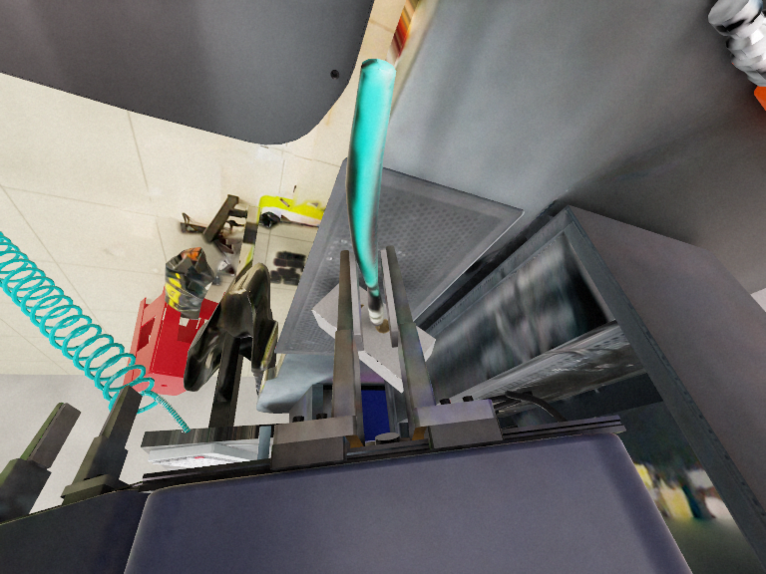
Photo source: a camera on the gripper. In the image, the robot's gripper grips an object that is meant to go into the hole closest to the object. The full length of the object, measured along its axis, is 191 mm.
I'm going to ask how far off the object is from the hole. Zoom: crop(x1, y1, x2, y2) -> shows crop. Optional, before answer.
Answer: crop(330, 270, 430, 370)
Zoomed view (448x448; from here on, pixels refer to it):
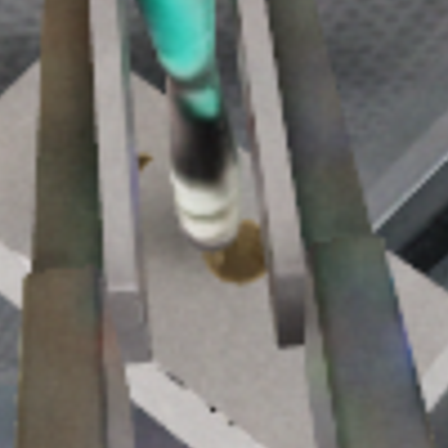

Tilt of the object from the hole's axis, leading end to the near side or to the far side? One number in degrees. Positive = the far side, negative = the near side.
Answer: 8

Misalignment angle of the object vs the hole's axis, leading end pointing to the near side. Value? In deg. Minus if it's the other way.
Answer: -8

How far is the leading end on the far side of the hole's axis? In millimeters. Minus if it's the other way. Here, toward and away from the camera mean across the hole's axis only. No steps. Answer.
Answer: 2.2

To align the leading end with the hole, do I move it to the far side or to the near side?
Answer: near side

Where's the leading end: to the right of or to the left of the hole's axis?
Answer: left

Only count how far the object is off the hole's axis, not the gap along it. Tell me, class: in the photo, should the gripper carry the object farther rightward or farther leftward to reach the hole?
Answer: It should carry it farther rightward.

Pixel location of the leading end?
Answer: [210, 224]

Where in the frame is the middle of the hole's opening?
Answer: [239, 251]

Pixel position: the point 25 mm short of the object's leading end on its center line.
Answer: [208, 175]

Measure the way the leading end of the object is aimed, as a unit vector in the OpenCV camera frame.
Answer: [-0.01, 0.42, 0.91]

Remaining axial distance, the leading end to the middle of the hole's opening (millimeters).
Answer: 7.5 mm

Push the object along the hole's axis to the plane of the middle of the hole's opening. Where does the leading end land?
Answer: [211, 242]

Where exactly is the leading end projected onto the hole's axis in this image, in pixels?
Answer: [238, 233]
